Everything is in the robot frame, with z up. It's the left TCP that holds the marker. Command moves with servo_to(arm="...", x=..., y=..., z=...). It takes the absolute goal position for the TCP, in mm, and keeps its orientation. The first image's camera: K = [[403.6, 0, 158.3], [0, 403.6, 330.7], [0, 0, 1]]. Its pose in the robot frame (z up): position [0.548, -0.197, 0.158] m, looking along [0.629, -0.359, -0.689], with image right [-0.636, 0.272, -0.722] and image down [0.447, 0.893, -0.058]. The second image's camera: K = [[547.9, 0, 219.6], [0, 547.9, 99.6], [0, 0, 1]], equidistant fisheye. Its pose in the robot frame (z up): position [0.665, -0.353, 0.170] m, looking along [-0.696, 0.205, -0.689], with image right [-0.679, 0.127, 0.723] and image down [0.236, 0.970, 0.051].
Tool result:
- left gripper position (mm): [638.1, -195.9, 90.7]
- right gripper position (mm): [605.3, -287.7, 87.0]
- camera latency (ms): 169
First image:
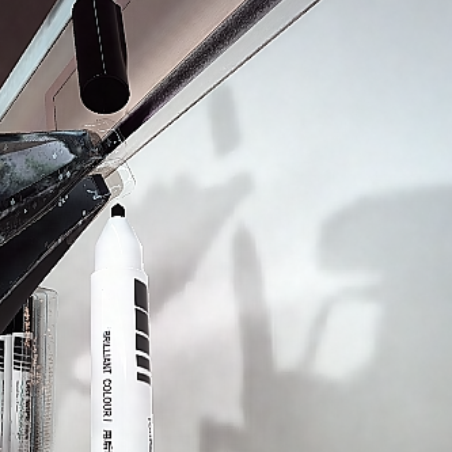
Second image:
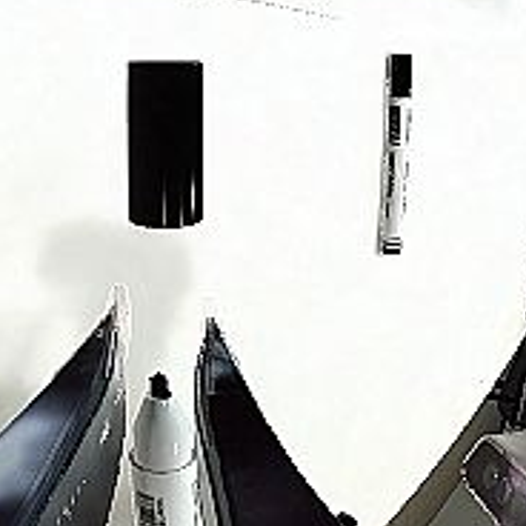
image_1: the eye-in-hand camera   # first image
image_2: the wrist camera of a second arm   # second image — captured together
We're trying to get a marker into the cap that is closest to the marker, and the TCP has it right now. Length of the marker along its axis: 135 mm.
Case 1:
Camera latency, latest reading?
169 ms
